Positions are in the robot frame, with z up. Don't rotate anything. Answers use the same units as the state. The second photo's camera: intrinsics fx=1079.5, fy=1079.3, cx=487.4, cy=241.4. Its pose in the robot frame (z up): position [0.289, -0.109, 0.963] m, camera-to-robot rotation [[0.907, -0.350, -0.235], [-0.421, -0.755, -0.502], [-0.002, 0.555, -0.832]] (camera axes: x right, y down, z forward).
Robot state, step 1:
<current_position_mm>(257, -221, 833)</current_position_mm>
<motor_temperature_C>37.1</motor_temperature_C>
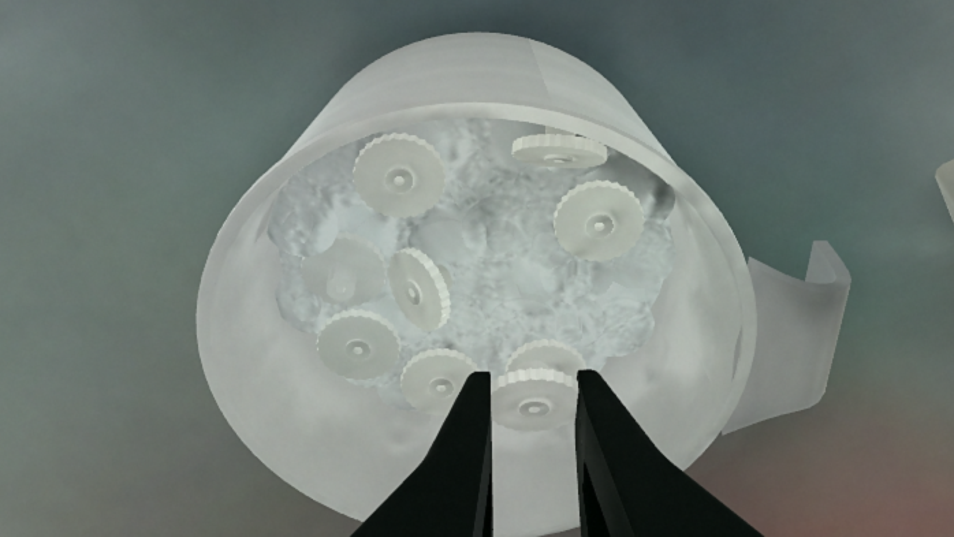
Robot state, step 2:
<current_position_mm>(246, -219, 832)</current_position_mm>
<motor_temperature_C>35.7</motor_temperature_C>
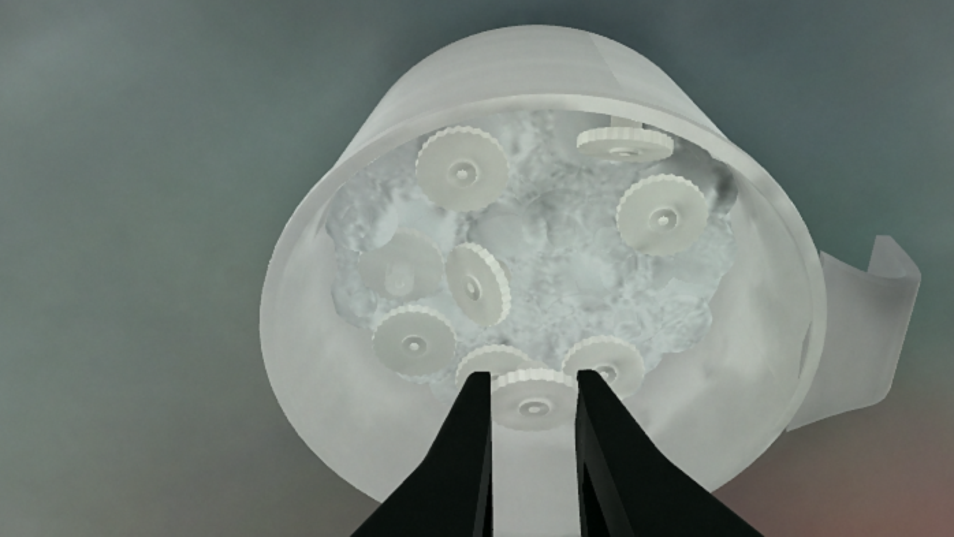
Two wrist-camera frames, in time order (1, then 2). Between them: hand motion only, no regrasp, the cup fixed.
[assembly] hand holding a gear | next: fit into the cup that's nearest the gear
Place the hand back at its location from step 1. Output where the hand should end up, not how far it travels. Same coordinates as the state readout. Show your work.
Now at (246, -219, 832)
Move by (11, -2, 1)
x: 246 + 11 = 257
y: -219 - 2 = -221
z: 832 + 1 = 833
=> (257, -221, 833)

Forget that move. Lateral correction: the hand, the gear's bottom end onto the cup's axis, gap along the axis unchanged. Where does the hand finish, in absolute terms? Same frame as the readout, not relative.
(248, -219, 832)

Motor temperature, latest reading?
35.7 C
